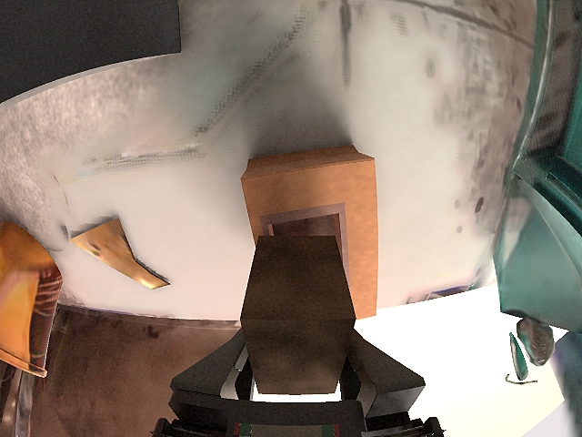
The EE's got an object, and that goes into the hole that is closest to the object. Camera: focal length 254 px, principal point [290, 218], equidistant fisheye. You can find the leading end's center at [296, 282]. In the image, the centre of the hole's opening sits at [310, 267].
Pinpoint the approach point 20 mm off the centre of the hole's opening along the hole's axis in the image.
[314, 282]
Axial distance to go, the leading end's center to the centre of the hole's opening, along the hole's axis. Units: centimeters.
1.02 cm
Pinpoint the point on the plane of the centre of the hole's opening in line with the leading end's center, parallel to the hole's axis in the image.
[295, 274]
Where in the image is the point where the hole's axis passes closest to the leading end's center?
[312, 275]
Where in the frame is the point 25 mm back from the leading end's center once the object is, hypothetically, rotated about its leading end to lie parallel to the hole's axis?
[299, 303]
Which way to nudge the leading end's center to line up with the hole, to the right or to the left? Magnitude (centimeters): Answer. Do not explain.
1.22 cm right
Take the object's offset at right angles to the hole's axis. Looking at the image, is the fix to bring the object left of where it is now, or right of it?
The fix is to bring it right.
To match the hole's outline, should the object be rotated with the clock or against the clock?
against
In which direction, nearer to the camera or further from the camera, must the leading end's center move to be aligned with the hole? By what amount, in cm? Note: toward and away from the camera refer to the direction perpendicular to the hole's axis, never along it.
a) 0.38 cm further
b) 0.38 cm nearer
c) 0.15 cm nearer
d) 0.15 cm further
b
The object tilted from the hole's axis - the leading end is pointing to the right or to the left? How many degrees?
4.9° right
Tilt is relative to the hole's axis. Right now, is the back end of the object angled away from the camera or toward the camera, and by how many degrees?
Away from the camera, 5.5 degrees
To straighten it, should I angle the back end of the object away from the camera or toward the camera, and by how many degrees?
Toward the camera, 5.5 degrees
